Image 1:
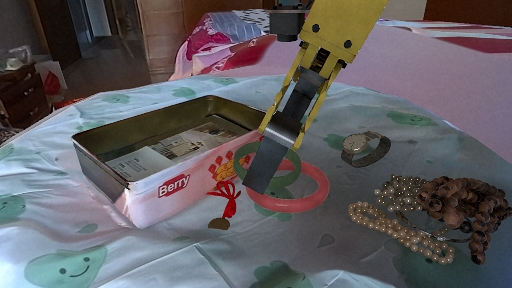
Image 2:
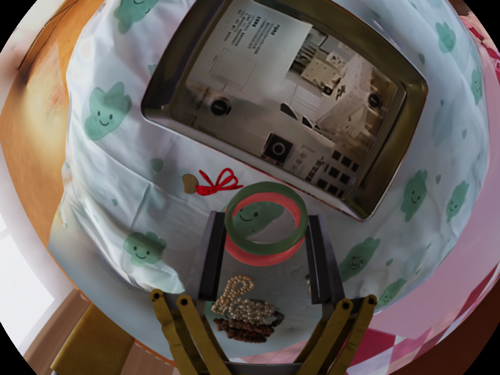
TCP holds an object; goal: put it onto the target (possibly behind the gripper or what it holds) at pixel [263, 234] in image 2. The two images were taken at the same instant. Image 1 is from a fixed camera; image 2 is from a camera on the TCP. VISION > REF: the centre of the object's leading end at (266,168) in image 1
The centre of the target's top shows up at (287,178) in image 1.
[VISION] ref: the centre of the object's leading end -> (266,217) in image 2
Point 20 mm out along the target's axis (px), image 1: (287,161)
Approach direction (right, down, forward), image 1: [0.02, 0.89, 0.45]
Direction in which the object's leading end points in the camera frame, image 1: [-0.09, 0.85, 0.52]
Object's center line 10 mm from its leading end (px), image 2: (266,224)
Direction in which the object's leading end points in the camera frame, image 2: [0.04, -0.42, 0.91]
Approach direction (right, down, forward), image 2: [0.00, -0.31, 0.95]
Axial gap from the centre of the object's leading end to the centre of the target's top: 7.4 mm
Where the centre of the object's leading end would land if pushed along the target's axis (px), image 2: (265,213)
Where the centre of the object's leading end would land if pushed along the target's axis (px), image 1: (266,174)
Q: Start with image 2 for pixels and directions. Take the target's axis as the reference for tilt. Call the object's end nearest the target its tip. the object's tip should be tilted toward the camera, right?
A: no
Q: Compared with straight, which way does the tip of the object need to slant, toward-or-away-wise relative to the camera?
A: Away from the camera
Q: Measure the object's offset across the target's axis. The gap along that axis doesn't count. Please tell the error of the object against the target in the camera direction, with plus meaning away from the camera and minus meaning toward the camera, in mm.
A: -21.6 mm
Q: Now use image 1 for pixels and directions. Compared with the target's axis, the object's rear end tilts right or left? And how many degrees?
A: Right, 6°
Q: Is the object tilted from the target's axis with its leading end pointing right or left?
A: Left
